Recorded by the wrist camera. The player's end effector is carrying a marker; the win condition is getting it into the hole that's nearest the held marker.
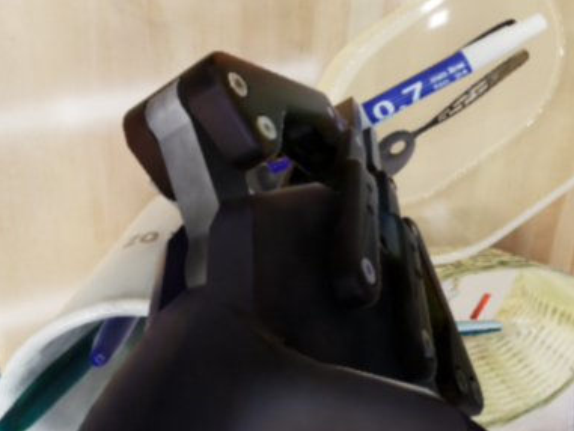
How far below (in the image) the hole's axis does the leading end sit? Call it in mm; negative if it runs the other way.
-5.5
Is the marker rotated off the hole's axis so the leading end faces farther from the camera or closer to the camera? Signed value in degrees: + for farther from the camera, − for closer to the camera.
-4
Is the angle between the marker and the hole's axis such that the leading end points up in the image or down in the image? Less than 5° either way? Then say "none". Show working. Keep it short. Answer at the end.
Leading end at (272, 165)
50 mm back along its center line: (356, 120)
If it were straight, that would be at (356, 124)
The difference has a component of 4.1 px up in the image
At about 2.12 px/mm, that's 4.1 / 2.12 = 1.9 mm
Its back end leans asin(1.9 / 50) = 2° that way, so its leading end points down in the image
So: none
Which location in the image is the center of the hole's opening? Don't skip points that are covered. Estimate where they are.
(267, 178)
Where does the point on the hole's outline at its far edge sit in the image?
(274, 175)
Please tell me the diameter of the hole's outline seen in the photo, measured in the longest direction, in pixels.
30 px
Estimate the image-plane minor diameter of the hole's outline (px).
16 px
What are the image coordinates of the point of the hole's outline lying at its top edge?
(261, 165)
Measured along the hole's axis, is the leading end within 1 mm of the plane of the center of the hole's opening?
no
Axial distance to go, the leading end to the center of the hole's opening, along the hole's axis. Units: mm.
7.1 mm
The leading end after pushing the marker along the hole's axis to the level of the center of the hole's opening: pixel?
(261, 170)
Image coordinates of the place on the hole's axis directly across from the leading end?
(278, 173)
